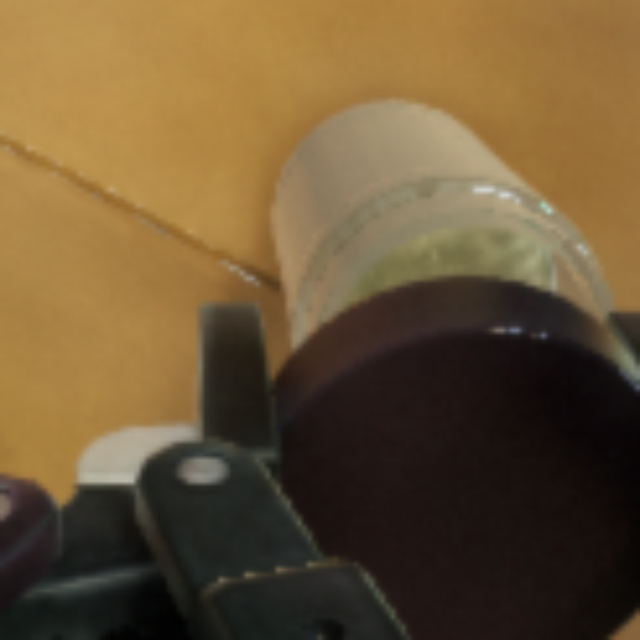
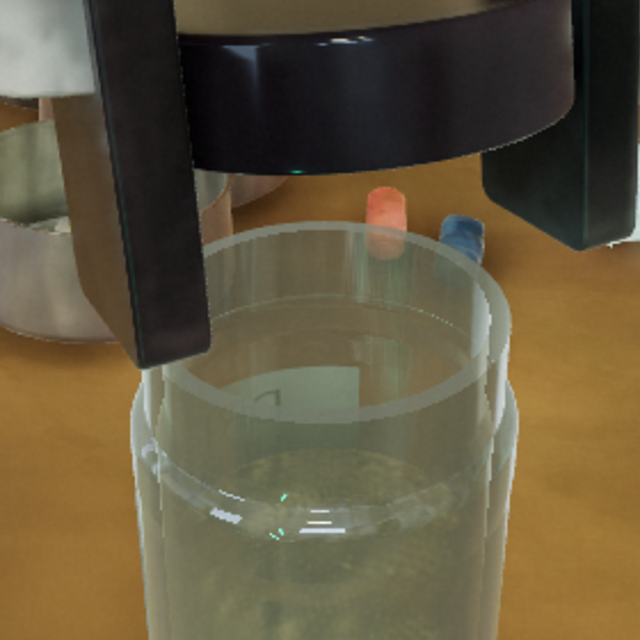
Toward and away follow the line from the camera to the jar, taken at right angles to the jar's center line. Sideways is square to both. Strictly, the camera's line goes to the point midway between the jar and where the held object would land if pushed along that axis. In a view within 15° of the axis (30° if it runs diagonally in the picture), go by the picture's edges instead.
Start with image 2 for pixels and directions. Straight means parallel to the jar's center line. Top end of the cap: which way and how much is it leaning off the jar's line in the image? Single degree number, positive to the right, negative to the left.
-5°

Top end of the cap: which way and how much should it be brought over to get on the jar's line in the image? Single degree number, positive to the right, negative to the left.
5°

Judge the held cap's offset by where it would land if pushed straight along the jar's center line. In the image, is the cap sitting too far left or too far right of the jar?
Right

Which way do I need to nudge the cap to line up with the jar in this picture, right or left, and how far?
Left, 2.8 mm

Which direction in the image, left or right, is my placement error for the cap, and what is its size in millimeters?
Right, 2.8 mm

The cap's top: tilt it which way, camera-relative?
Toward the camera.

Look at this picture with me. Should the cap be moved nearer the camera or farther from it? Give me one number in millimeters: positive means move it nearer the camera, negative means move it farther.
+6.0 mm
